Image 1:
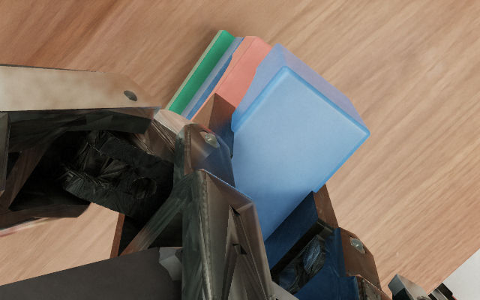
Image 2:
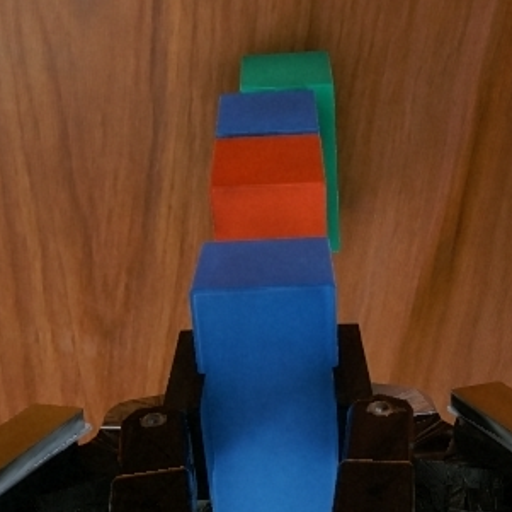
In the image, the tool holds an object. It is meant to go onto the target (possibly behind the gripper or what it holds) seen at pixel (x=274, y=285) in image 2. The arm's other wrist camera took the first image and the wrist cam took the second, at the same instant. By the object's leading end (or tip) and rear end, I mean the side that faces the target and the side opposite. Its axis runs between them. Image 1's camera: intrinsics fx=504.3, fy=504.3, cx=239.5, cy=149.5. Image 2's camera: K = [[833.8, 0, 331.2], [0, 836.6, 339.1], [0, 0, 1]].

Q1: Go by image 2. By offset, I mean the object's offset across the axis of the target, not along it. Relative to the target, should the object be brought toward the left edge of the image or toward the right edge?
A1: It should be brought toward the right edge.

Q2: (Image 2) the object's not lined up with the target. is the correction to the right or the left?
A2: to the right

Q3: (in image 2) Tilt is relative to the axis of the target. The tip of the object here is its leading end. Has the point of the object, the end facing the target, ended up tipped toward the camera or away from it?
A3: Away from it

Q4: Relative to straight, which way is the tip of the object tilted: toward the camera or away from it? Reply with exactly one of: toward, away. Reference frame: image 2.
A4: away

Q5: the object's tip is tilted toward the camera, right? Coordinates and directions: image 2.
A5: no
